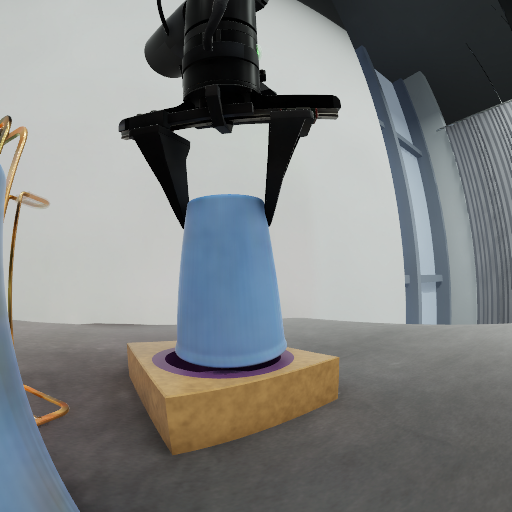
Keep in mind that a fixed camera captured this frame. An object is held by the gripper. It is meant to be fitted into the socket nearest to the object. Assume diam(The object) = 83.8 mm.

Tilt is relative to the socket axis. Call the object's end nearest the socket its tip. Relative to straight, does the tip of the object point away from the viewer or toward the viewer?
away

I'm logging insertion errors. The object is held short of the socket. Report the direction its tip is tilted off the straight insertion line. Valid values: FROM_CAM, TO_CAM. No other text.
FROM_CAM

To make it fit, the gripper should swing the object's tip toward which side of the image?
Left

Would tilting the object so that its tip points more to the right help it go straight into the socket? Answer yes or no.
no

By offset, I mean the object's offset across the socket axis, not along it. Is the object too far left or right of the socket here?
right
